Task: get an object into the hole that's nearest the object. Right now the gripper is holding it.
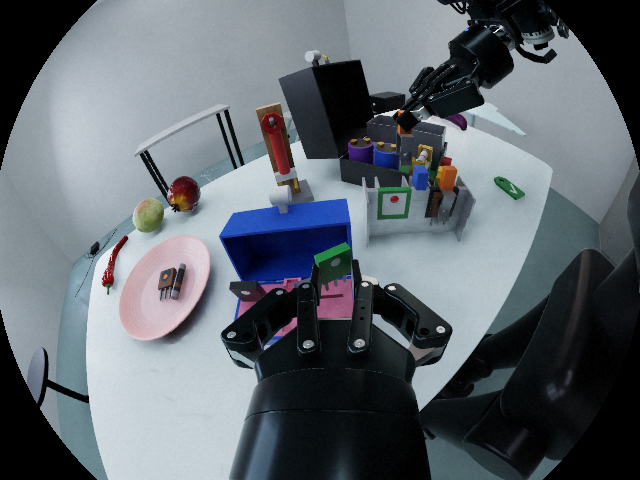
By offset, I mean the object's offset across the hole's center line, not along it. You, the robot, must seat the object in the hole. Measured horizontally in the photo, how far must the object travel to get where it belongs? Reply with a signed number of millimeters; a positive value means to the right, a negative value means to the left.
-6.3 mm
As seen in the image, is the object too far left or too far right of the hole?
Too far right
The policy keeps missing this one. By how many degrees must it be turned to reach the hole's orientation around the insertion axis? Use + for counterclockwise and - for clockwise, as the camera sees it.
-25°
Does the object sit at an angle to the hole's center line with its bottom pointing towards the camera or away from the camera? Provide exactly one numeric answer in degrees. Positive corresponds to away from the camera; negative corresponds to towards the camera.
-1
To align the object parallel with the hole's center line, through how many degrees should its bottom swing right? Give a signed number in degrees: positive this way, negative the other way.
2
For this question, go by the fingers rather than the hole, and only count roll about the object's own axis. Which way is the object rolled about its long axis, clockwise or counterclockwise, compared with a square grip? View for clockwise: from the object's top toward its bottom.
Counterclockwise
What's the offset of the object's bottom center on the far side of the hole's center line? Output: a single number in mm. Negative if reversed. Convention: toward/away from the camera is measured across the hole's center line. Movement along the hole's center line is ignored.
1.1
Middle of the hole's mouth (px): [331, 296]
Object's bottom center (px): [336, 286]
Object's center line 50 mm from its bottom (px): [332, 255]
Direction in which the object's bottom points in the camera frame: [0.11, 0.69, 0.71]
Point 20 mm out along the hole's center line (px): [329, 286]
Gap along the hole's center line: 16.5 mm
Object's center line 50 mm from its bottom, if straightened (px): [331, 255]
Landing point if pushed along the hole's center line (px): [337, 294]
